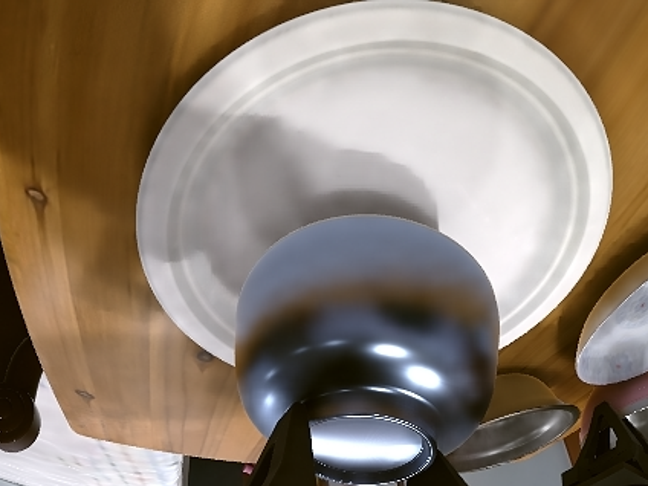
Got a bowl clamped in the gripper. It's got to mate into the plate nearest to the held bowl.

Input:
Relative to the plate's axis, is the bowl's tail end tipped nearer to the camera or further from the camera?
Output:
nearer
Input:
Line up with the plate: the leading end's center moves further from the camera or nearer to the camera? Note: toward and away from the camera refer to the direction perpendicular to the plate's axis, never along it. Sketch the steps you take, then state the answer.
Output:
Leading end at [367, 332], plate at [394, 269]
Gap along the axis ≈ 27.9 mm
Pushed straight in, it lands at [359, 286]
Its miss has a component of 8.3 px further from the camera
Scale that way ≈ 1.45 px/mm
Offset = 8.3 / 1.45 = 5.7 mm
Final answer: nearer
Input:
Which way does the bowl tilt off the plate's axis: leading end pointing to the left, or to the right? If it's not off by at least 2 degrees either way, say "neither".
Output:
right
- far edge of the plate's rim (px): [410, 375]
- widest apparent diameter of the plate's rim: 427 px
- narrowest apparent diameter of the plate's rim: 332 px
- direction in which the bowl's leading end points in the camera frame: [0.07, -0.61, 0.79]
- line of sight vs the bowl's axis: 43 degrees
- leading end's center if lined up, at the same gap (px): [406, 316]
